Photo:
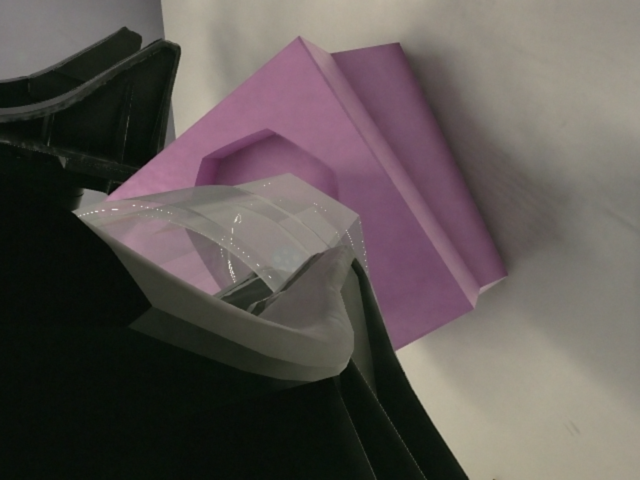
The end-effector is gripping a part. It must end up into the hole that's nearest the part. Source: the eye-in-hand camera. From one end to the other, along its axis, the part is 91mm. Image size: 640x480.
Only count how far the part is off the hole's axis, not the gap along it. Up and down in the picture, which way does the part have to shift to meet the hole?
Up
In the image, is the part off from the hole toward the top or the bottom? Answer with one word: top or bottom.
bottom
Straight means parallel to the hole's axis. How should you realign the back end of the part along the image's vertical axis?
Tilt it up
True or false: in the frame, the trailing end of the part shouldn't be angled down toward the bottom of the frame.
True
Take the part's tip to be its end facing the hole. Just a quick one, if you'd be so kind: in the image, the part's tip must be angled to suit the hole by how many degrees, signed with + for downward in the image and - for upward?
+9°
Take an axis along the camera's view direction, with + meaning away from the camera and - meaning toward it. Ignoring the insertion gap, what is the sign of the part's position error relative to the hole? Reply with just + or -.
-
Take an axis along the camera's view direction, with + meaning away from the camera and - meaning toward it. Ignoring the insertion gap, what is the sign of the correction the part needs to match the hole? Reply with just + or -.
+
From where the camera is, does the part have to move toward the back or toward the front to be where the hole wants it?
back
